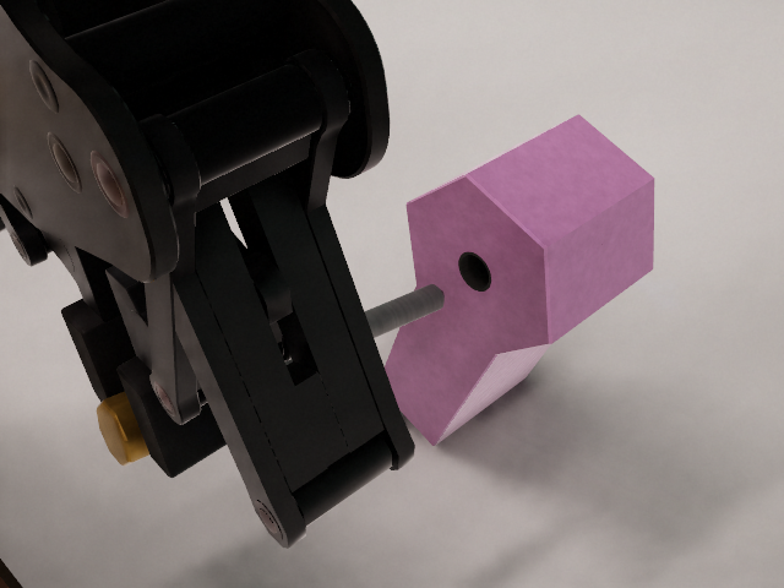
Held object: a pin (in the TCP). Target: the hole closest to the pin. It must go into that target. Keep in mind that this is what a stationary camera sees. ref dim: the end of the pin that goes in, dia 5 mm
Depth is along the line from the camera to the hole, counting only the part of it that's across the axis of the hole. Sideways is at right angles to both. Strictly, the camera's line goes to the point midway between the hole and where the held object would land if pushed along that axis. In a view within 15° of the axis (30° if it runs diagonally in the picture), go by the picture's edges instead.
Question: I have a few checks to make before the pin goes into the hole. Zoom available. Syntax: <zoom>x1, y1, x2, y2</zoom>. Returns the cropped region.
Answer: <zoom>330, 170, 520, 360</zoom>
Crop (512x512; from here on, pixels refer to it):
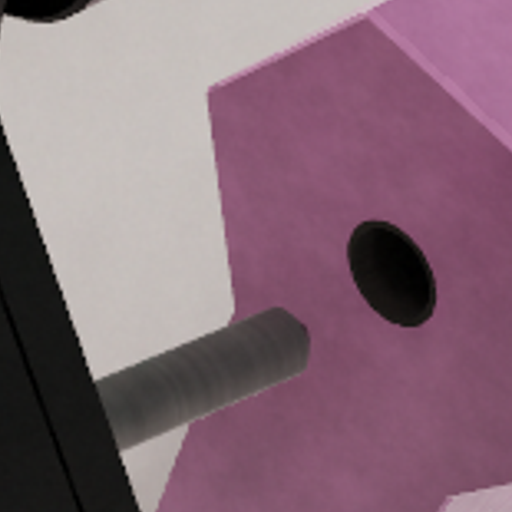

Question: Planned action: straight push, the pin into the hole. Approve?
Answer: Not yet. Tilt the pin's tail end 7 degrees down in the image, pivoting on its leading end. Move the pin 1.7 mm towards the camera. Then slide it straight in.

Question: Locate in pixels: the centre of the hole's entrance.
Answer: (391, 273)

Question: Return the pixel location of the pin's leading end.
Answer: (299, 334)

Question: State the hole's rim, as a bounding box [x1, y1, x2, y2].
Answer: [353, 227, 429, 319]

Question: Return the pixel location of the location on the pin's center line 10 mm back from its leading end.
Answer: (187, 382)

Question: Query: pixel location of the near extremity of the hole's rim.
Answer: (418, 256)

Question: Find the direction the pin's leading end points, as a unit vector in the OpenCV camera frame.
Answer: [0.77, -0.32, 0.55]

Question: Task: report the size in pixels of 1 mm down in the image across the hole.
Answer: 14.3

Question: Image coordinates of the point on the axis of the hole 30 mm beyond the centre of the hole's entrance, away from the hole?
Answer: (75, 470)

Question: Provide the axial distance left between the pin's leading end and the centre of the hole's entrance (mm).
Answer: 8.3

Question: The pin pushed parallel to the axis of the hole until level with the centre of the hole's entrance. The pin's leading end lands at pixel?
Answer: (379, 284)

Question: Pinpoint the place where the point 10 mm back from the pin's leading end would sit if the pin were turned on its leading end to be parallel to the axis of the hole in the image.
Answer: (195, 399)
